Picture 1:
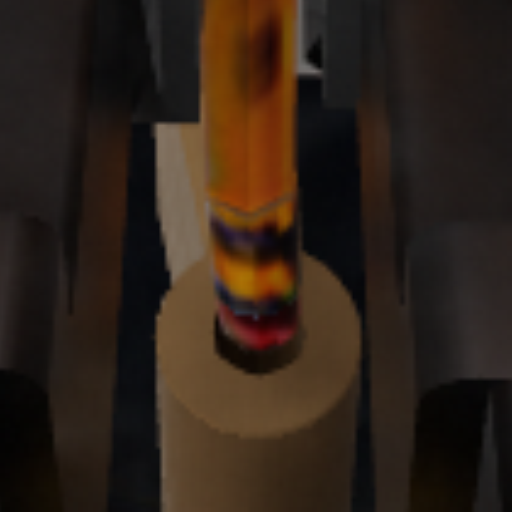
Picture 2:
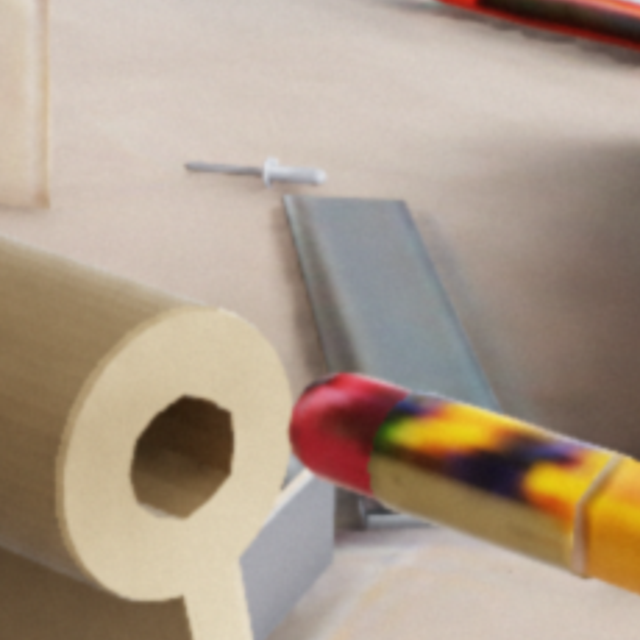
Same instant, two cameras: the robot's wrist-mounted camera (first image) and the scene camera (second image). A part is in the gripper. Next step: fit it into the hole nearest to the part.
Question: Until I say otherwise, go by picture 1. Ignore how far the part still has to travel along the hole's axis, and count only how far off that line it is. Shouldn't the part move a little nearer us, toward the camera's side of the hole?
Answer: No
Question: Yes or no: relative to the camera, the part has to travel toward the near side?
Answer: No
